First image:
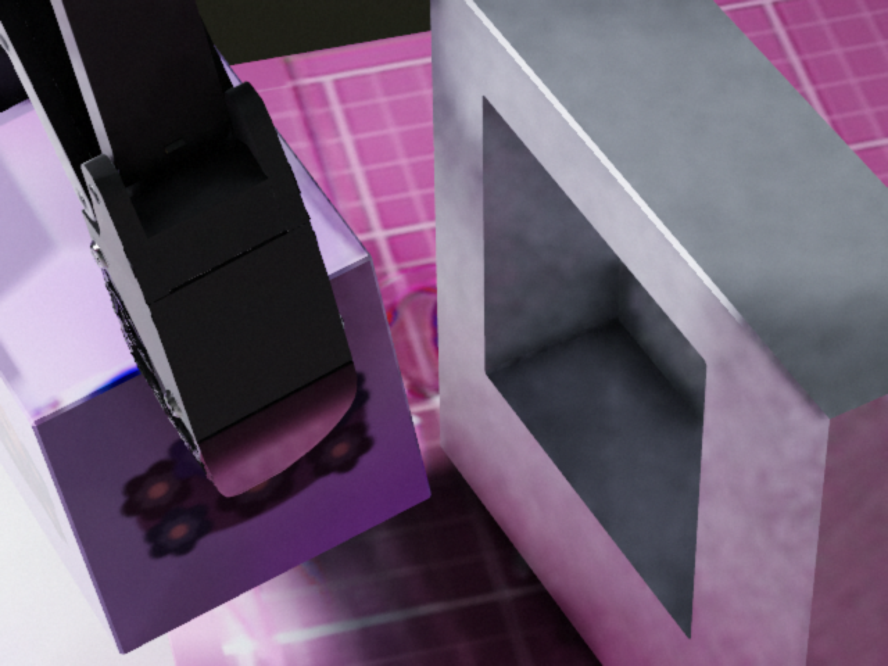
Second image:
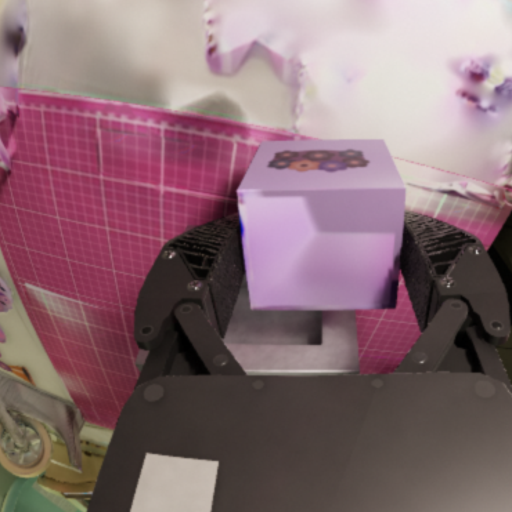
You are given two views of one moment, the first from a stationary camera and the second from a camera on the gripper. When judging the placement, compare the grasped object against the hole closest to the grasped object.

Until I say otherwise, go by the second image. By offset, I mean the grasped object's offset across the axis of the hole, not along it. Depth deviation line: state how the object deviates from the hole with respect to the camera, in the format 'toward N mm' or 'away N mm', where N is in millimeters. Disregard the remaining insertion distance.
toward 15 mm
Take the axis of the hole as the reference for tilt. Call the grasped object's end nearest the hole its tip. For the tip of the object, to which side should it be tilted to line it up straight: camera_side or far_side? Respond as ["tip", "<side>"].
["tip", "far_side"]
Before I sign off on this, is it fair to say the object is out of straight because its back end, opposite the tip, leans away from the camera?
Yes
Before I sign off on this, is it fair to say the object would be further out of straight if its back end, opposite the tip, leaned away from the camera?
Yes
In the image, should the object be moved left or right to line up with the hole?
Left
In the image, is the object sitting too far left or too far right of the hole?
Right
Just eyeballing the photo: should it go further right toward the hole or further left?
It should go further left.
